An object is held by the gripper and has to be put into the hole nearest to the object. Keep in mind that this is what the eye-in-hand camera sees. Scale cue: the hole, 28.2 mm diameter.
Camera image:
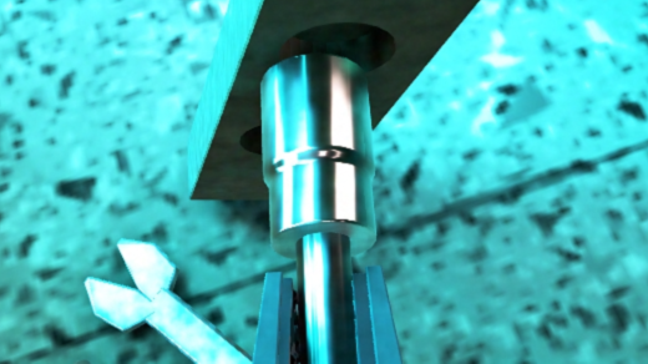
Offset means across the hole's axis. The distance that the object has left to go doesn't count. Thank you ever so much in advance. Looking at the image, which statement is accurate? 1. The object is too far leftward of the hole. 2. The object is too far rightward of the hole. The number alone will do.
1
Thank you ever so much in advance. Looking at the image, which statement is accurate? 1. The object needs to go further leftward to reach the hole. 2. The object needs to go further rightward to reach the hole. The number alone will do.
2
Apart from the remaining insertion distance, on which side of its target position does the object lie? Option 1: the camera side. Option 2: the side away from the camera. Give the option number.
2
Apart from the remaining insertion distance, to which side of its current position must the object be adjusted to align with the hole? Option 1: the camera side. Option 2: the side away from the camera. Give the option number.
1
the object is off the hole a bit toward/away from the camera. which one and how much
away, 6.6 mm
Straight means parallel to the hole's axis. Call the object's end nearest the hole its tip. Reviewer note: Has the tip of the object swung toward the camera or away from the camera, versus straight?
The tip has swung 8° away from the camera.
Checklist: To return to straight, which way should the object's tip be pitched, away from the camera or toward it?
The tip should be pitched 8° toward the camera.
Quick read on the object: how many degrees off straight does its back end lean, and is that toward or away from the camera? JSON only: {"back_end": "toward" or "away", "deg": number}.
{"back_end": "toward", "deg": 8}
